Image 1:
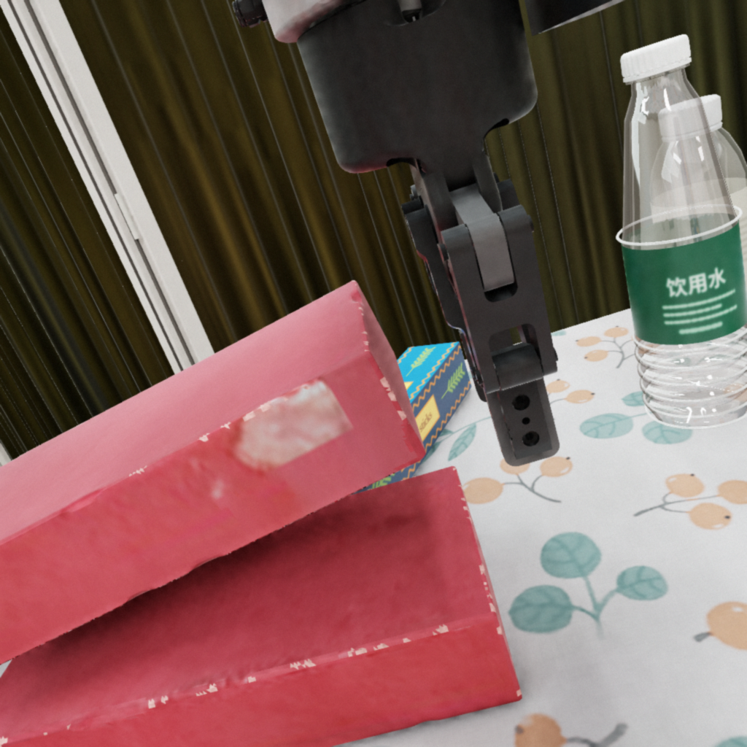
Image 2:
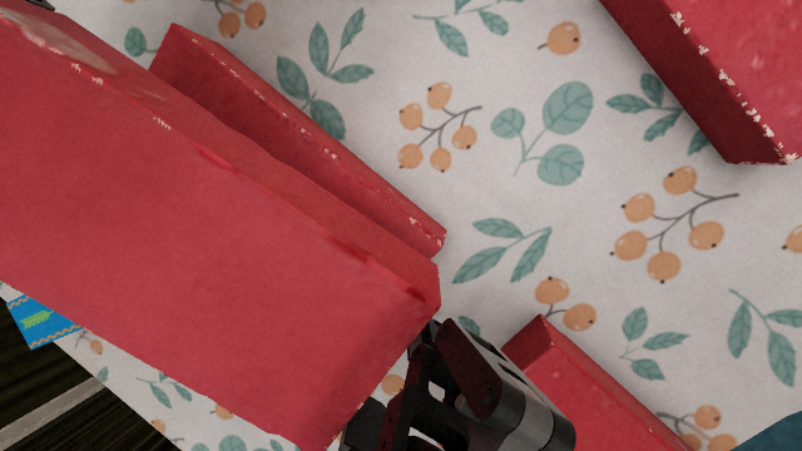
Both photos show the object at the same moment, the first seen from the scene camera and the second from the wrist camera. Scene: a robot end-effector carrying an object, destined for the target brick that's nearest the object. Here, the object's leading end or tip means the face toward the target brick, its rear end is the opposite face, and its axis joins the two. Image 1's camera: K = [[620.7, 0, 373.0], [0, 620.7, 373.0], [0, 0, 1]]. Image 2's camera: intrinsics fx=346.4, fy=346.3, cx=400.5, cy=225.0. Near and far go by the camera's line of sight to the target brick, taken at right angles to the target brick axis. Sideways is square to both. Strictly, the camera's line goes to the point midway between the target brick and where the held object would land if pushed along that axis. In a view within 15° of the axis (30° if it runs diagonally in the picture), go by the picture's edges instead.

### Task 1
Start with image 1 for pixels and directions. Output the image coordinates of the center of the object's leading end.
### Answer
x=188, y=507
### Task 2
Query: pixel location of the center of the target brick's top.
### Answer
x=235, y=590
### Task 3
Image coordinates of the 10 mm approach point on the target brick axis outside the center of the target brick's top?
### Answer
x=227, y=574
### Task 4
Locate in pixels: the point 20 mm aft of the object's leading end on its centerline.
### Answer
x=164, y=476
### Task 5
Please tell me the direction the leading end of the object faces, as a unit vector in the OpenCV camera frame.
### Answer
[0.46, 0.82, 0.35]
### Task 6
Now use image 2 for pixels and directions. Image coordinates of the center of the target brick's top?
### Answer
x=261, y=196
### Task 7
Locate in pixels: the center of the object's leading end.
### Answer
x=217, y=228
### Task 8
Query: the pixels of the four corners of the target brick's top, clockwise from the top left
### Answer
x=170, y=18, x=444, y=245, x=343, y=360, x=104, y=155
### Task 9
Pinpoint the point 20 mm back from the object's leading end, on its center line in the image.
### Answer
x=196, y=239
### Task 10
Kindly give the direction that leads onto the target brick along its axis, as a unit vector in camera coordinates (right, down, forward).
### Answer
[0.20, -0.18, 0.96]
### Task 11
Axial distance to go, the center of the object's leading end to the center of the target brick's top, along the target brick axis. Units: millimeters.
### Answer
44 mm
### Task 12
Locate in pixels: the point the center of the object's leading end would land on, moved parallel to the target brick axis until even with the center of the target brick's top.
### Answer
x=261, y=217
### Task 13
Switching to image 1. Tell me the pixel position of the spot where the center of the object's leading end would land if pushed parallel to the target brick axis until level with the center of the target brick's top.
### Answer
x=224, y=578
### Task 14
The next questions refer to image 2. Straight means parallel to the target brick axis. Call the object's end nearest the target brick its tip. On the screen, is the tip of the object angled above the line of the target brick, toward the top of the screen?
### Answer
Yes
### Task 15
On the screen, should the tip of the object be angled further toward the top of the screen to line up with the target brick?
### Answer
No
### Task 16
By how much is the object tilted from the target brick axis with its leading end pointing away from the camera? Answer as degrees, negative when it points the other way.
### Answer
7
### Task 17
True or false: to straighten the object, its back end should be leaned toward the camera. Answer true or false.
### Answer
false
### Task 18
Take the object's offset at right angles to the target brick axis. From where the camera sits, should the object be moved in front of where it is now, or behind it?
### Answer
in front
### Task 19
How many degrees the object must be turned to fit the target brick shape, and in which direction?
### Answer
3° clockwise
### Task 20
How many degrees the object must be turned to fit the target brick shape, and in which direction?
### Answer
3° clockwise
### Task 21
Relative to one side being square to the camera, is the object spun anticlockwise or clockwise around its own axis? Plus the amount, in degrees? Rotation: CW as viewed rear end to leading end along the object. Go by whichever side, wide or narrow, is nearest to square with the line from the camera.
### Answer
anticlockwise, 30 deg
